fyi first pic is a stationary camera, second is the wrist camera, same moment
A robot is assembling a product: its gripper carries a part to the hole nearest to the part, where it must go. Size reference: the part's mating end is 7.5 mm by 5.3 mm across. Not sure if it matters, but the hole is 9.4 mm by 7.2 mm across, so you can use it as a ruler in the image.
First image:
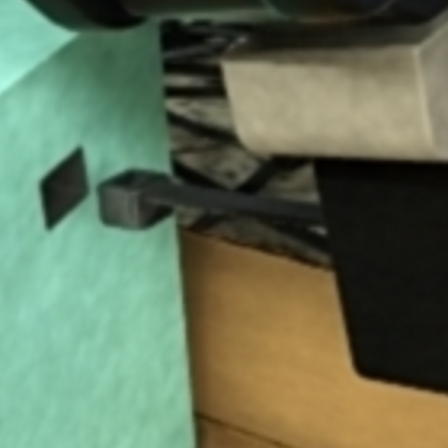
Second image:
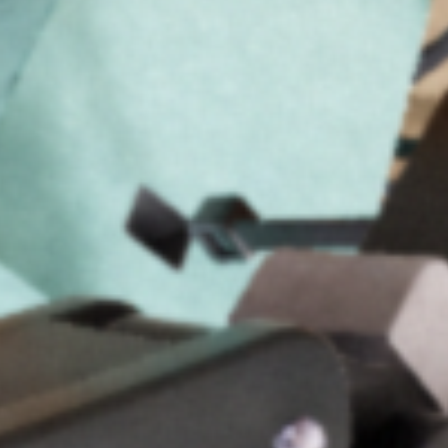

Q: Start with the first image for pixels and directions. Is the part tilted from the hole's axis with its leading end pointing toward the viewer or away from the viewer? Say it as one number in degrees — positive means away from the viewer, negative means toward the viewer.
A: 14
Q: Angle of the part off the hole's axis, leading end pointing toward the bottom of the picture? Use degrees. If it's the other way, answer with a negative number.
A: 4
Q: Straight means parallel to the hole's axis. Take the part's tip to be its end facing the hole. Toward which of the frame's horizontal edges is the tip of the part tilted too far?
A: Toward the bottom edge
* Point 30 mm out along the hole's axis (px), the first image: (284, 239)
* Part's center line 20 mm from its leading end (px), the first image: (246, 213)
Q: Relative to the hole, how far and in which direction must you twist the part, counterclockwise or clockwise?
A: Twist it 9° counterclockwise.
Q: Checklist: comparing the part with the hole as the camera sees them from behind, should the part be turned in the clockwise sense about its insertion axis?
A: No
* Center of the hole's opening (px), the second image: (160, 228)
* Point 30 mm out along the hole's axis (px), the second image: (329, 165)
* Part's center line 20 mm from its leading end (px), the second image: (328, 231)
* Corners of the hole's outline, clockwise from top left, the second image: (142, 185), (195, 226), (178, 271), (124, 230)
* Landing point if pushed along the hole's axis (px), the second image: (164, 244)
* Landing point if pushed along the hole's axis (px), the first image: (57, 182)
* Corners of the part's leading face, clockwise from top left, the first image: (89, 185), (129, 165), (136, 204), (95, 225)
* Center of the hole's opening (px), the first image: (64, 188)
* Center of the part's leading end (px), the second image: (206, 230)
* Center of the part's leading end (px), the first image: (113, 195)
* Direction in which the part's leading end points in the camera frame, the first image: [-0.73, -0.14, 0.67]
